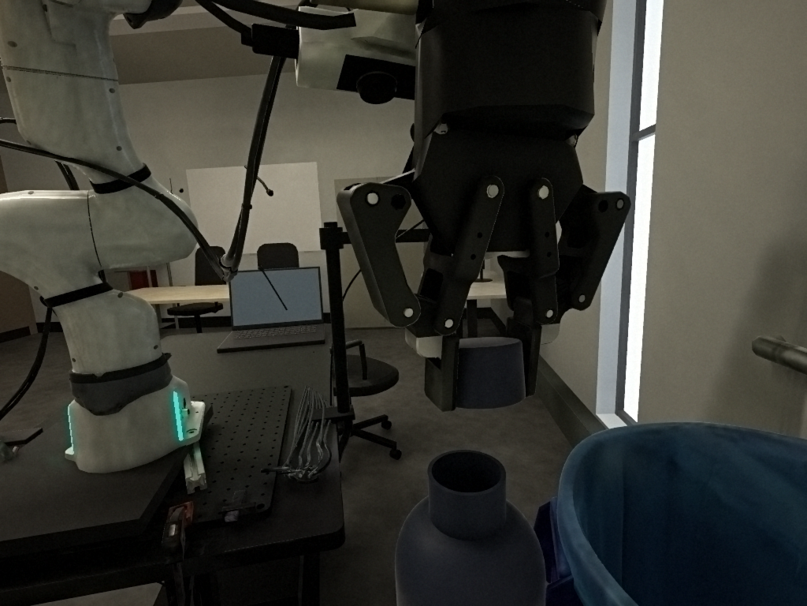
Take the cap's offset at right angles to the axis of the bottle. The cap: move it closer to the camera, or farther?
Closer
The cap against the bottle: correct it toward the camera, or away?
toward the camera
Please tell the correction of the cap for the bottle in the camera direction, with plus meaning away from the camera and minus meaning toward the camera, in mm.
-21 mm
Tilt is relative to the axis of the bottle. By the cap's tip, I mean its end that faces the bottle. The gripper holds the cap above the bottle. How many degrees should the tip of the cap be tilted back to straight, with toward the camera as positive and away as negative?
-9°
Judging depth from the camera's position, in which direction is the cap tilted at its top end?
Away from the camera's position
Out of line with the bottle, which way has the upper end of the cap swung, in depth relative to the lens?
Away from the lens
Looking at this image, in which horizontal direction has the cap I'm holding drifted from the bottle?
To the right.
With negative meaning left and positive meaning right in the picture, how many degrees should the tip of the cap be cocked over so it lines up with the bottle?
-3°
